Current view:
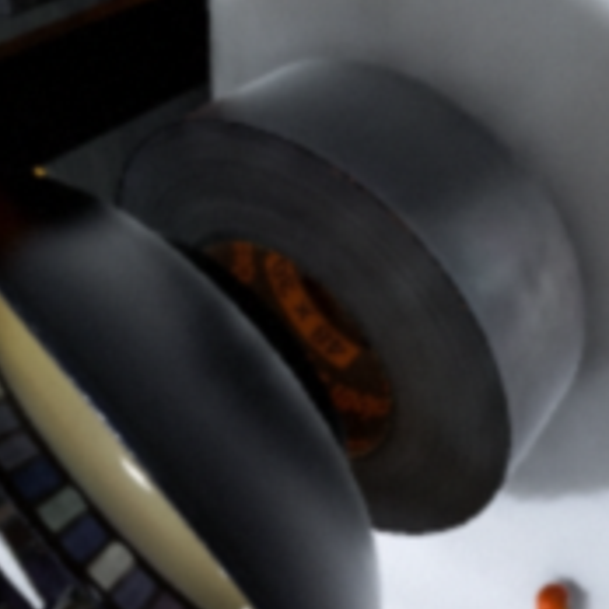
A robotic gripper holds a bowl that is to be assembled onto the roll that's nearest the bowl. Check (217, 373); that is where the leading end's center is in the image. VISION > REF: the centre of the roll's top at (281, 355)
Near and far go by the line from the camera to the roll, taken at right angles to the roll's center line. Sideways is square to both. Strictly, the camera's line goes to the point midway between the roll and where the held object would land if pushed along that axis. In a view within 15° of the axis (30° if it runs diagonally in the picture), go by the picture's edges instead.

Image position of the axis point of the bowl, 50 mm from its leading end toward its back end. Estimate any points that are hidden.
(81, 478)
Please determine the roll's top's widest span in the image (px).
502 px
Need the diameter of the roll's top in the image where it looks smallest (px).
273 px
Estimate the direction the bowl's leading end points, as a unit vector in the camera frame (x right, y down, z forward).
[0.71, -0.42, 0.56]
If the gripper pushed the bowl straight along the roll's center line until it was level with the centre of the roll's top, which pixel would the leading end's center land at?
(254, 344)
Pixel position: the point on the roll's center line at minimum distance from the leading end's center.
(244, 387)
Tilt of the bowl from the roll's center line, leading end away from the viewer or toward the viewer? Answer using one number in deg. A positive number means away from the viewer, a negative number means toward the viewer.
-1
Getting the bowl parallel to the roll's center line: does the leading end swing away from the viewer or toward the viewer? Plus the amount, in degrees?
away, 1 deg
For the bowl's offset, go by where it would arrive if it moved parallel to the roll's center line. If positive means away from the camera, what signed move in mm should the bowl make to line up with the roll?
-7.8 mm
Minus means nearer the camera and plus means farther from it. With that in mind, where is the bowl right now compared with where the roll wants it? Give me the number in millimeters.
+7.8 mm
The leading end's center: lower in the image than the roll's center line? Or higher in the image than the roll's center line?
higher
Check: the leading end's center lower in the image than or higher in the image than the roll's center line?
higher
